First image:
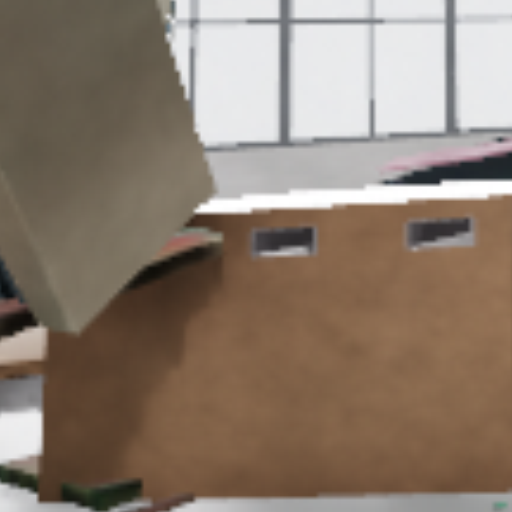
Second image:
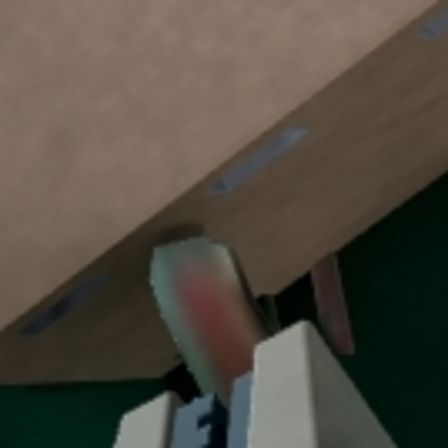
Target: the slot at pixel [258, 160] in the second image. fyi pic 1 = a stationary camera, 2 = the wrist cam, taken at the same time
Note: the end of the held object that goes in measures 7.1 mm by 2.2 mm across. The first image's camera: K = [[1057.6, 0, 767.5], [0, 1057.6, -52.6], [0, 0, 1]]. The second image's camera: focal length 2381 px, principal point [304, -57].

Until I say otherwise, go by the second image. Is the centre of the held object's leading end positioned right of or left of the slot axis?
left
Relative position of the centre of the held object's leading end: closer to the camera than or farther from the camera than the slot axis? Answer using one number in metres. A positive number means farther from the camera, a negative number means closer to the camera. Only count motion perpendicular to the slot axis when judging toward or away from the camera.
0.0028
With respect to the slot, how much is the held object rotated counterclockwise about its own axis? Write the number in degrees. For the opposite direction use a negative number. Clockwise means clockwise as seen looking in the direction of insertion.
-10
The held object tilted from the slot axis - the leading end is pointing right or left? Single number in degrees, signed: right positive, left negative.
-1
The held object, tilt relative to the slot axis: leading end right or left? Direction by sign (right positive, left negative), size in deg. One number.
-1
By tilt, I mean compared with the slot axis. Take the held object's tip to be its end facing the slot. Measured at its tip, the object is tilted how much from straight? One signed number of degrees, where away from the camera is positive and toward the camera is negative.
-8°
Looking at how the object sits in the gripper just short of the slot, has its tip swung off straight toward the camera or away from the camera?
Its tip has swung 8° toward the camera.
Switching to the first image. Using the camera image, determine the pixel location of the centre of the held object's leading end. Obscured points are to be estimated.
[212, 237]
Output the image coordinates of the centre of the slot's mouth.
[283, 241]
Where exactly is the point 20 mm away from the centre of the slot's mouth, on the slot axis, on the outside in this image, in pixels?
[173, 263]
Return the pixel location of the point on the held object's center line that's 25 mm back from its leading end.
[41, 300]
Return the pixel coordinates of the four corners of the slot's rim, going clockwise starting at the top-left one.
[253, 230], [313, 227], [313, 253], [253, 256]
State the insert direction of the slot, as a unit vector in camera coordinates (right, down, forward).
[0.13, 0.16, 0.98]
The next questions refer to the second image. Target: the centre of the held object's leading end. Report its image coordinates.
[172, 238]
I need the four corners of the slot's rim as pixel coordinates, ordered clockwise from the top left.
[208, 189], [288, 128], [308, 131], [229, 191]
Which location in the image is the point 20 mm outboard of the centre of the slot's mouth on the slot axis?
[386, 398]
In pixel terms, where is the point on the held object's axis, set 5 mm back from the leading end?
[204, 297]
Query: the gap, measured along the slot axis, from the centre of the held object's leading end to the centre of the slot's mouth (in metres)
0.0013 m
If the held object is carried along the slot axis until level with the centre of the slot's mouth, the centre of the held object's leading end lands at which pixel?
[164, 224]
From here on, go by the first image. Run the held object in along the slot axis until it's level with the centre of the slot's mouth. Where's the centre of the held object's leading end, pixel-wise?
[218, 236]
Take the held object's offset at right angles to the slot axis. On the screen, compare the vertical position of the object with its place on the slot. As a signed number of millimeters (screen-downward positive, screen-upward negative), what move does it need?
+2.1 mm
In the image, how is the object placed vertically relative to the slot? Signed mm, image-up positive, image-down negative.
+2.1 mm
